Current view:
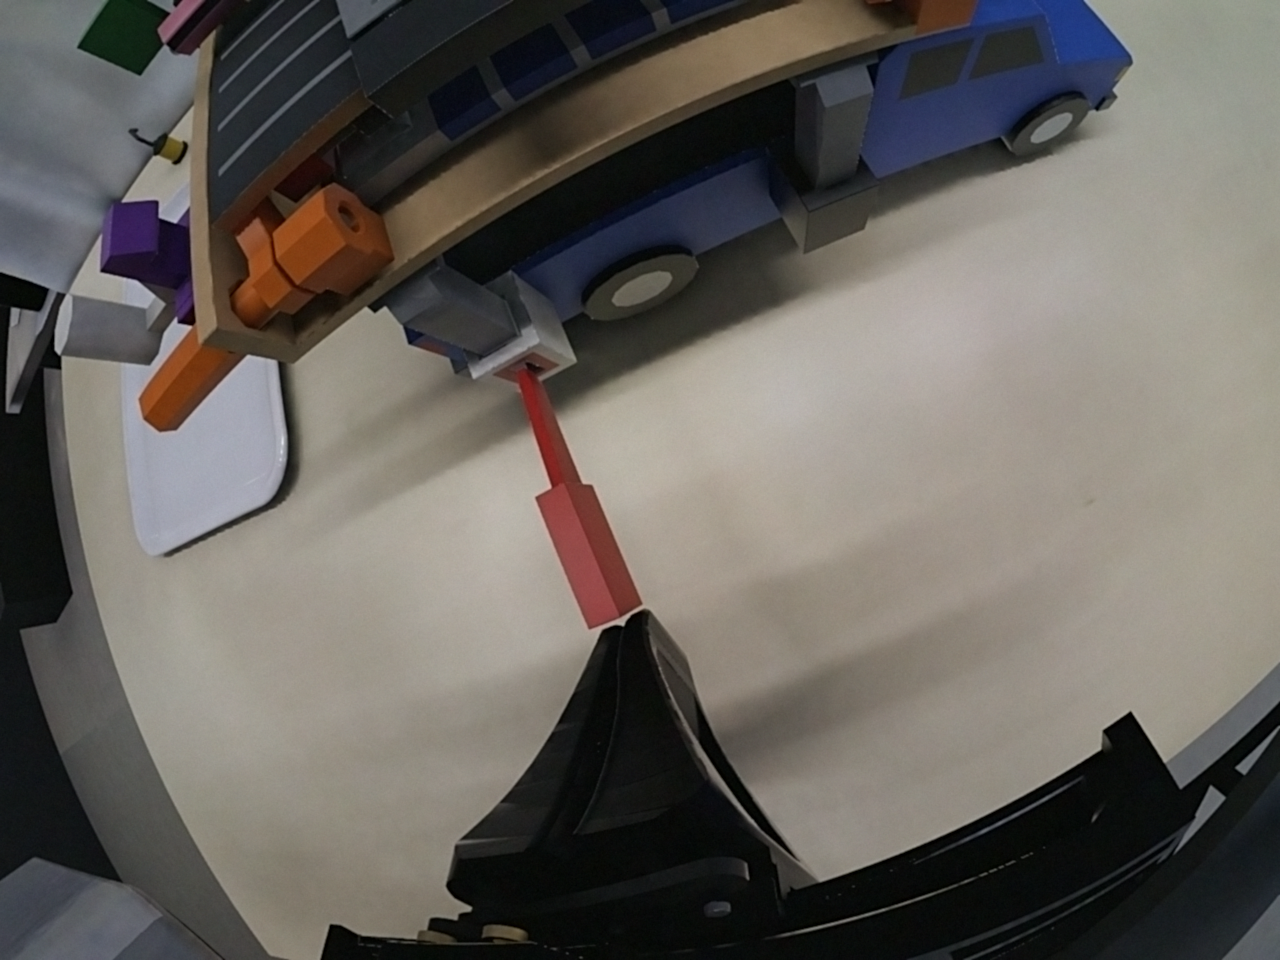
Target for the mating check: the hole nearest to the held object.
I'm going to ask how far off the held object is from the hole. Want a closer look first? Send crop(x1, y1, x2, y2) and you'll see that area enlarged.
crop(450, 300, 610, 460)
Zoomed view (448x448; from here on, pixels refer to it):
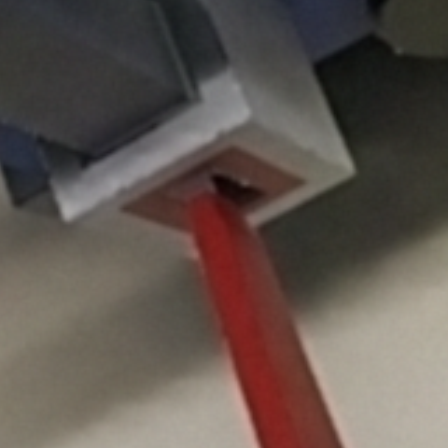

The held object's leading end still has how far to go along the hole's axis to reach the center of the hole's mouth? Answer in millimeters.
2 mm

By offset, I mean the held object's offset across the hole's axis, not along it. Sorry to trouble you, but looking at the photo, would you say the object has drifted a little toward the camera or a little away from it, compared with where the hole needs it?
toward

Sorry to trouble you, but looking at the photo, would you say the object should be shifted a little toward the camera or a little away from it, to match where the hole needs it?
away

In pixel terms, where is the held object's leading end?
[210, 198]

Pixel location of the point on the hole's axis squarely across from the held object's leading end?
[224, 214]

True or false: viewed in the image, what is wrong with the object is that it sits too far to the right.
False

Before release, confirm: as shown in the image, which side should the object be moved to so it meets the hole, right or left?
Right

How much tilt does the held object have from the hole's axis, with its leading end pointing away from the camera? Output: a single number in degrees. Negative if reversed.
5

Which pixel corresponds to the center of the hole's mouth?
[217, 194]

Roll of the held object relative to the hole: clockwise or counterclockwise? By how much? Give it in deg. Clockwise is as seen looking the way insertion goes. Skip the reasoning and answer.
3° counterclockwise

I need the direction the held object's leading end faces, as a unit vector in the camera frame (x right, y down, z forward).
[-0.39, -0.91, 0.16]

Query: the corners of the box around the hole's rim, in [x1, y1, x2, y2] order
[168, 172, 262, 214]

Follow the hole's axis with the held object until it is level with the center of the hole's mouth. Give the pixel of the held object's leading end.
[202, 177]

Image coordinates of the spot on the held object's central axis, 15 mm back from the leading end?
[261, 328]

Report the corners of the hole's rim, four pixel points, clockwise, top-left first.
[168, 194], [210, 172], [262, 194], [223, 214]
